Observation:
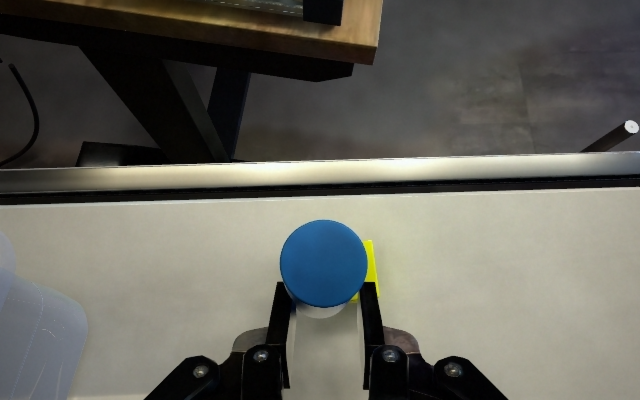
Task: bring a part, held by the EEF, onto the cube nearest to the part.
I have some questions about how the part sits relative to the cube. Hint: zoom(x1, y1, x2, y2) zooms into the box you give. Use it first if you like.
zoom(230, 160, 450, 380)
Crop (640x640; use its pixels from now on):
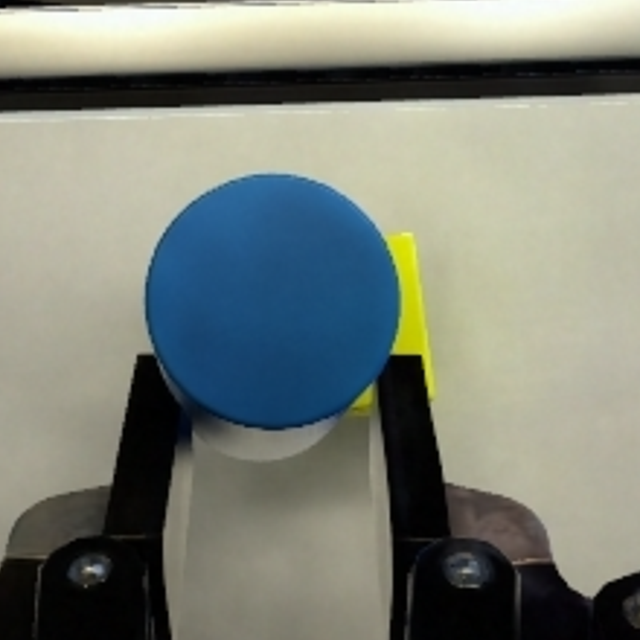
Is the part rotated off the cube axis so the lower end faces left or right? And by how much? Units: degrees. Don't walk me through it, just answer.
0 deg
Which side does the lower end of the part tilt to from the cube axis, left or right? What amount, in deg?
0 deg
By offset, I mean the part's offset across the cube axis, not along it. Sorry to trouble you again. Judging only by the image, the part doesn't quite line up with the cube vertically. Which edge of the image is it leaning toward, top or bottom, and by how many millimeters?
Bottom, 7.1 mm
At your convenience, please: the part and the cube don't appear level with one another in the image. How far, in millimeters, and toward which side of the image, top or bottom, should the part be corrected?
Toward the top, 7.1 mm
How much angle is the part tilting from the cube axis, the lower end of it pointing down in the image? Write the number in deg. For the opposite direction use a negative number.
1
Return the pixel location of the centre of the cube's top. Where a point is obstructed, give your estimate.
(341, 323)
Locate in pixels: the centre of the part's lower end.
(260, 364)
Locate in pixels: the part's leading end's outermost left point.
(166, 364)
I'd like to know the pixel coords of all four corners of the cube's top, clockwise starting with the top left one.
(247, 247), (414, 231), (437, 401), (265, 419)
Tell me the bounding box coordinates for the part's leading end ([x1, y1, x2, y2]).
[166, 272, 353, 461]
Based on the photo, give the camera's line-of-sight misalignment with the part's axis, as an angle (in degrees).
7 deg
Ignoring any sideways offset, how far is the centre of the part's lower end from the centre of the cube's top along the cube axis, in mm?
Unclear from nearly end-on: probably 0 to 17 mm. A side view would help.
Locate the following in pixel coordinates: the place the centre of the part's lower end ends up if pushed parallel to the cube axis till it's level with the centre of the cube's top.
(259, 366)
